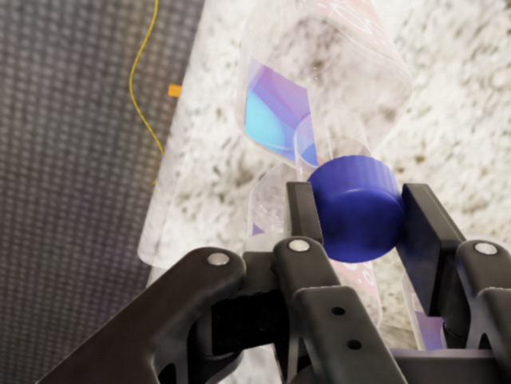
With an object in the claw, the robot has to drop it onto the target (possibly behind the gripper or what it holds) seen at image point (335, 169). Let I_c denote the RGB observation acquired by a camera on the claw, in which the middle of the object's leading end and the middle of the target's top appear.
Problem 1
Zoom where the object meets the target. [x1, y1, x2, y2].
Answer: [260, 110, 450, 300]
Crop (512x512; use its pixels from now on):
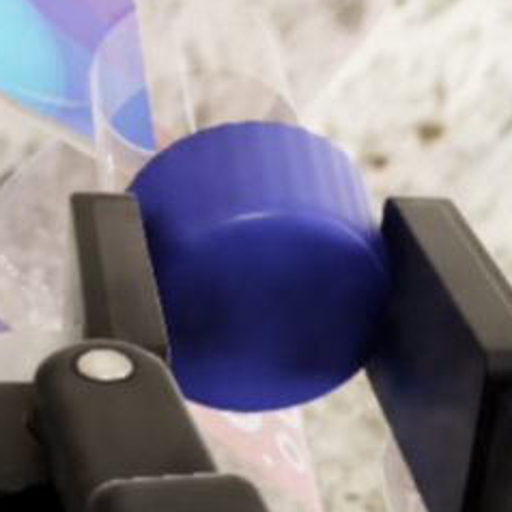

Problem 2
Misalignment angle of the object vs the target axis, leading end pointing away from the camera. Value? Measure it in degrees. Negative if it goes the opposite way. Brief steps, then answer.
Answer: If it were straight, the object would be seen about 35° from end-on
It's seen about 37° from end-on
Its rear end leans 37 - 35 = 2° away from the camera, so its leading end points towards the camera
Answer: -2

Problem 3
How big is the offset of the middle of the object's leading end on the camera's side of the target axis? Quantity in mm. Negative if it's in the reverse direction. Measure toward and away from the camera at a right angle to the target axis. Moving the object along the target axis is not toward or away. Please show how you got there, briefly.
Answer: Leading end at (242, 230), target at (201, 160)
Gap along the axis ≈ 10.4 mm
Pushed straight on, it lands at (232, 183)
Its miss has a component of 28.5 px away from the camera
Scale that way ≈ 6.74 px/mm
Offset = 28.5 / 6.74 = 4.2 mm
Answer: -4.2

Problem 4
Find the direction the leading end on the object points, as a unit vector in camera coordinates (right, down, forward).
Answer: [0.01, -0.59, 0.81]

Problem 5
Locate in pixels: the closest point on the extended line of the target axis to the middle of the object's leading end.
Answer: (210, 207)
